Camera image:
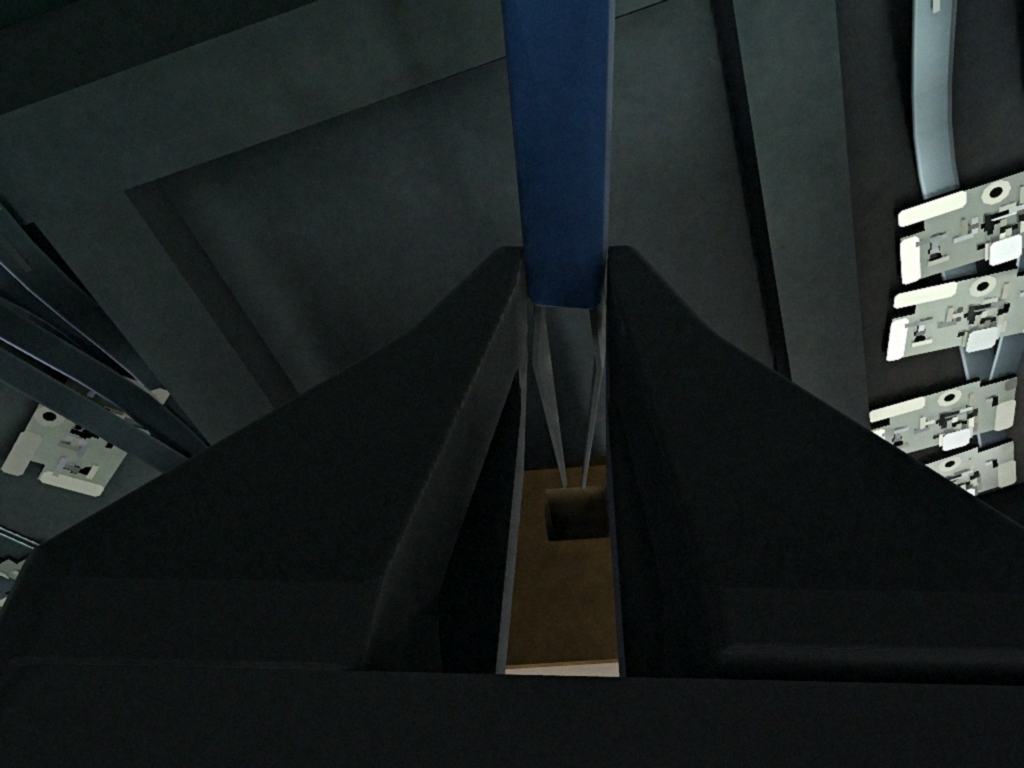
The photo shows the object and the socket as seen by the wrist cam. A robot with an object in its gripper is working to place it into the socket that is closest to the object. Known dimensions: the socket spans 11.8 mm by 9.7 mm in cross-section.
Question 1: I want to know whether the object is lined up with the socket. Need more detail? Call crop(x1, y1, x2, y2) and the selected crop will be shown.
crop(500, 380, 700, 580)
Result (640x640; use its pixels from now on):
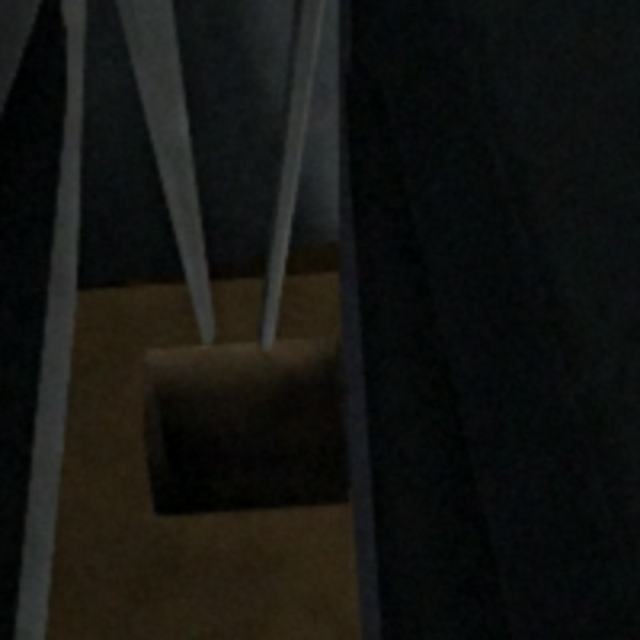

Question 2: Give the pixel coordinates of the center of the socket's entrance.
(247, 425)

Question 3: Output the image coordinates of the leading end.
(236, 337)

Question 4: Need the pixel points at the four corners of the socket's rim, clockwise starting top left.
(138, 350), (344, 335), (358, 503), (148, 517)

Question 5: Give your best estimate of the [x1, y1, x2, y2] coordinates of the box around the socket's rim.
[138, 335, 358, 517]

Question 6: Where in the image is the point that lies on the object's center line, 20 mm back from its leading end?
(233, 180)

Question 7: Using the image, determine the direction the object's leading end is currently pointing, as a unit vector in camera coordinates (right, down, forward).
[0.06, 0.45, 0.89]

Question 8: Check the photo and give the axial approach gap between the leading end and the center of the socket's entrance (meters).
0.017

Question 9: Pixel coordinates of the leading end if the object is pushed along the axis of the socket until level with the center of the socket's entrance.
(246, 426)

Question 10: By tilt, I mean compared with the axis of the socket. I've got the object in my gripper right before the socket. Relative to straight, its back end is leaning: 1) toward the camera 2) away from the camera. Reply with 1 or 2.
2

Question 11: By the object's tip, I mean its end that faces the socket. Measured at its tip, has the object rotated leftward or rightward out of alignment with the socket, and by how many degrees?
Leftward, 2°

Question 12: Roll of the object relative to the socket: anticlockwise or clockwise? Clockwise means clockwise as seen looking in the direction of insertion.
Clockwise

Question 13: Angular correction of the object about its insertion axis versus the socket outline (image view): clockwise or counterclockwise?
counterclockwise

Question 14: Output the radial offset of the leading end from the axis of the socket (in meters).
0.000
